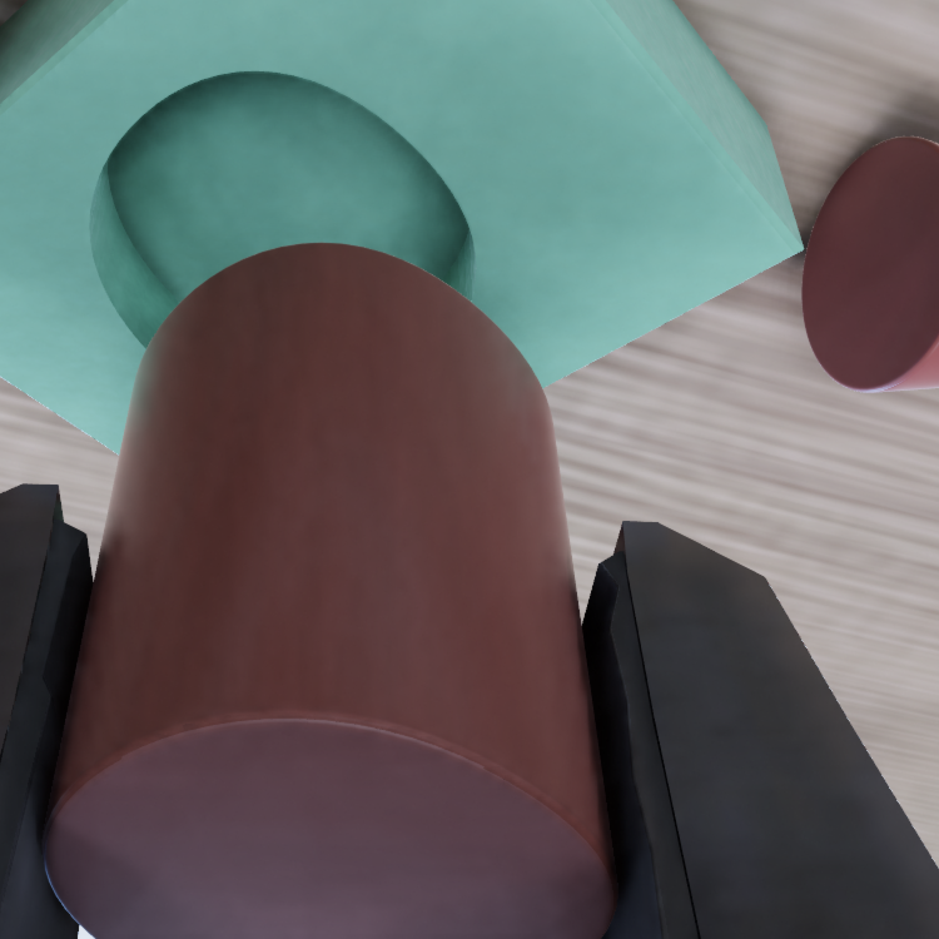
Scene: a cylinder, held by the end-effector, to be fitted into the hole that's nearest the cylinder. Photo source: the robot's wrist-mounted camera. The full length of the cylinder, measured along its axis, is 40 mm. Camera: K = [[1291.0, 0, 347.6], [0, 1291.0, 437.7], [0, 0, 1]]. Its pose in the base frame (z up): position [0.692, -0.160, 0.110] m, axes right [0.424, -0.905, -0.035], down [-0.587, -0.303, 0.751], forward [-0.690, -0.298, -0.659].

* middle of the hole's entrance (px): [277, 268]
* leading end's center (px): [337, 436]
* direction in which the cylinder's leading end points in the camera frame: [0.04, -0.71, 0.70]
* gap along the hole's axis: 20.6 mm
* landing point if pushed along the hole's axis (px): [346, 269]
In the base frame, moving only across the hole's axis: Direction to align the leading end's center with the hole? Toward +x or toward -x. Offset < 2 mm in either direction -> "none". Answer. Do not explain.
-x
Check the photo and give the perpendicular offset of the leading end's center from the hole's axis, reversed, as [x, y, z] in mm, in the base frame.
[-2.7, 5.8, 0.0]
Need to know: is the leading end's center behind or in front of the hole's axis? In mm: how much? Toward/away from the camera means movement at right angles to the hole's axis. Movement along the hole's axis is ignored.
in front, 0.6 mm
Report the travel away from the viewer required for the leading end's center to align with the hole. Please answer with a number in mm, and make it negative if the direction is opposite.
0.6
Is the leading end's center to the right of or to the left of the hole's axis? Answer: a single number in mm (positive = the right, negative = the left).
6.4
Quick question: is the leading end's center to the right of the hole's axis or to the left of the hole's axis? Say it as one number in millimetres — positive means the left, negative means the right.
-6.4
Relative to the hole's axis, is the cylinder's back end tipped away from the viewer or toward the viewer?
toward
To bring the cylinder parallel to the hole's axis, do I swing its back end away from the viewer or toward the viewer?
away
